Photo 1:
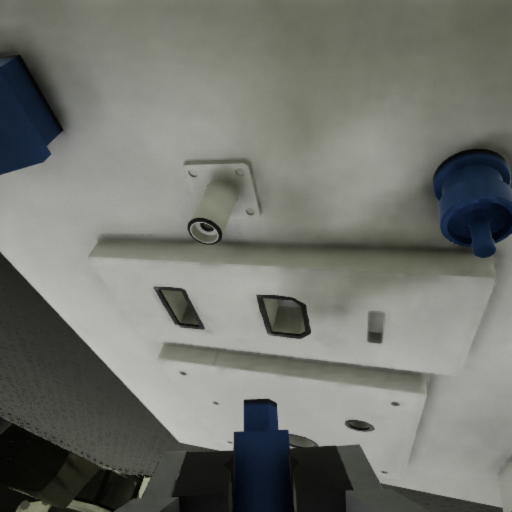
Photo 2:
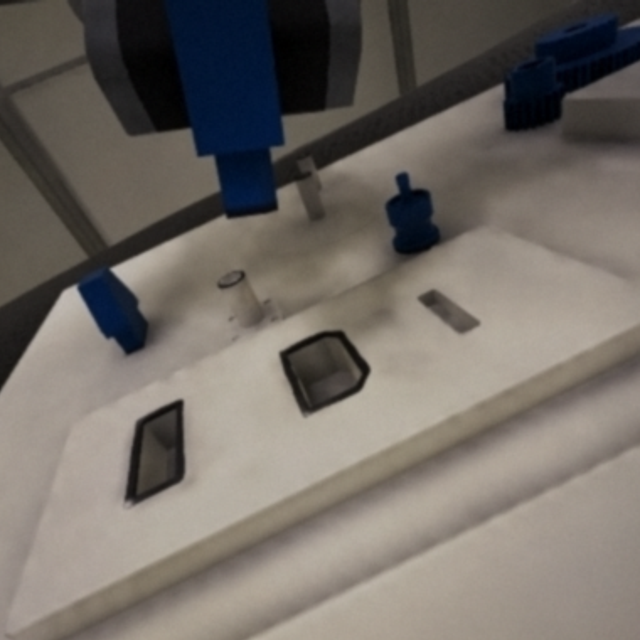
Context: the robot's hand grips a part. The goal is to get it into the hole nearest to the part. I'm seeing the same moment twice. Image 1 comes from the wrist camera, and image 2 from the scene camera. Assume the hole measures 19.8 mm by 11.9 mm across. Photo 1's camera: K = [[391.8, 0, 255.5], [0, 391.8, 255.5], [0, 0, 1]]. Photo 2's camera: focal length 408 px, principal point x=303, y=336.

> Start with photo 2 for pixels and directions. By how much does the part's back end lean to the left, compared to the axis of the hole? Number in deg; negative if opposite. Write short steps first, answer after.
Leading end at x=253, y=208
20 mm back along its center line: x=230, y=68
If it were straight, that would be at x=194, y=76
The difference has a component of 36.8 px to the right
At about 6.93 px/mm, that's 36.8 / 6.93 = 5.3 mm
Its back end leans asin(5.3 / 20) = 15° that way, so its leading end points to the left
=> -15
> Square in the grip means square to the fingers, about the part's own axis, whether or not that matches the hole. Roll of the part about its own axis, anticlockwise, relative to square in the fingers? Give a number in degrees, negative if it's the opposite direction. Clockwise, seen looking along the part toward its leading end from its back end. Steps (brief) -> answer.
Across its leading end, its midline runs from x=230, y=211 to x=277, y=204
Square in the fingers, that would run from x=230, y=211 to x=277, y=204
So it's rolled about 0°
=> 0
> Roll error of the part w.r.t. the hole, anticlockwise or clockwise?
clockwise
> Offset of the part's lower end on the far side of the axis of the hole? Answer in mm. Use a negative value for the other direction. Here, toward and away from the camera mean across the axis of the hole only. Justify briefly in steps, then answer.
Photo 2: leading end at x=253, y=208, hole at x=322, y=365
Photo 1: leading end at x=261, y=416, hole at x=284, y=318
Let g be the gap along the axis, d the offset away from photo 2's camera, and s the offset to the right in photo 2
s ≈ 0.4 mm
In photo 2 it looks 28.8 mm out along the axis: 0.79 g + 0.61 d = 28.8
In photo 1 it looks 25.4 mm out along the axis: 0.84 g - 0.52 d - 0.11 s = 25.4
Solving: g = 33.0 mm, d = 4.4 mm
=> 4.4
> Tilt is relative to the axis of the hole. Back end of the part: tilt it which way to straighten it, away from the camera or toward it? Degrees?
Toward the camera, 7°
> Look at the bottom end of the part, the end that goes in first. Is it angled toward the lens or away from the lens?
toward
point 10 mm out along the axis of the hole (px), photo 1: x=278, y=346
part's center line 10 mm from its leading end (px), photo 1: x=262, y=457
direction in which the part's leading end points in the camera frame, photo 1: [-0.02, -0.64, 0.77]
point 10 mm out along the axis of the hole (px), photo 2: x=305, y=327
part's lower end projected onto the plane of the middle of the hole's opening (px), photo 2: x=318, y=352
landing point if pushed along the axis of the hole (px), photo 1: x=284, y=310
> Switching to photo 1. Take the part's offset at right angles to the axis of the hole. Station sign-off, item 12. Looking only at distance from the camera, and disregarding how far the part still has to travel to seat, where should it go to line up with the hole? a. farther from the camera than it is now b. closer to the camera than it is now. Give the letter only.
a
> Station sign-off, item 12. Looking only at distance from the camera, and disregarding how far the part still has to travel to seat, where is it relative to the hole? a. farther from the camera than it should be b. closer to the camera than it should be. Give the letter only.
b
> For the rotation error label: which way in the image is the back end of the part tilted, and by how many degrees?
Right, 14°
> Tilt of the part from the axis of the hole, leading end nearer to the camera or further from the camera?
further
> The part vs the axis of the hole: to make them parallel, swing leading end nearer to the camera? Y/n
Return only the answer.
yes
